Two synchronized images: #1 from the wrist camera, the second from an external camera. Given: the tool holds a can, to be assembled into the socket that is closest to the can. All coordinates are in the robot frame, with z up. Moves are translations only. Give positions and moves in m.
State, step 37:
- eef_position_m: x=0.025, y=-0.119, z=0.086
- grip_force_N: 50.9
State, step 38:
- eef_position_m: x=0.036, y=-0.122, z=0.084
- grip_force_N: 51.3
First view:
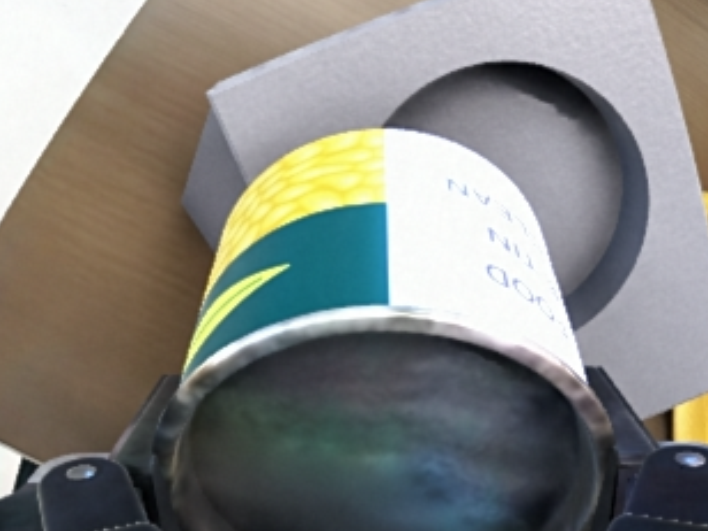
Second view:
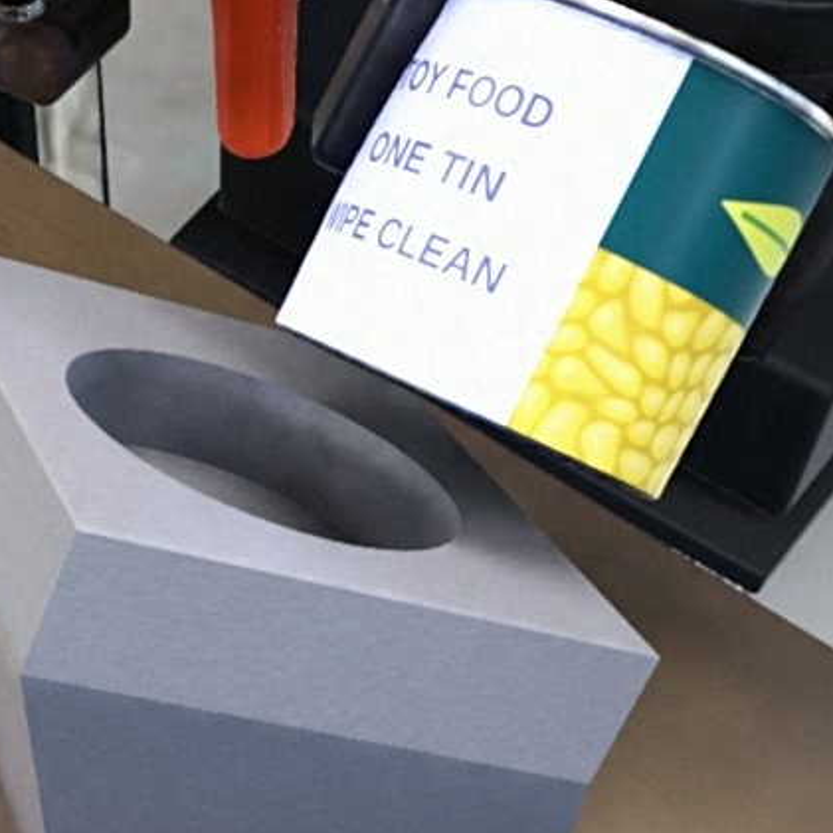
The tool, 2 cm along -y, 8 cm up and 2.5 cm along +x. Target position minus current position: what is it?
x=0.025, y=-0.020, z=0.080
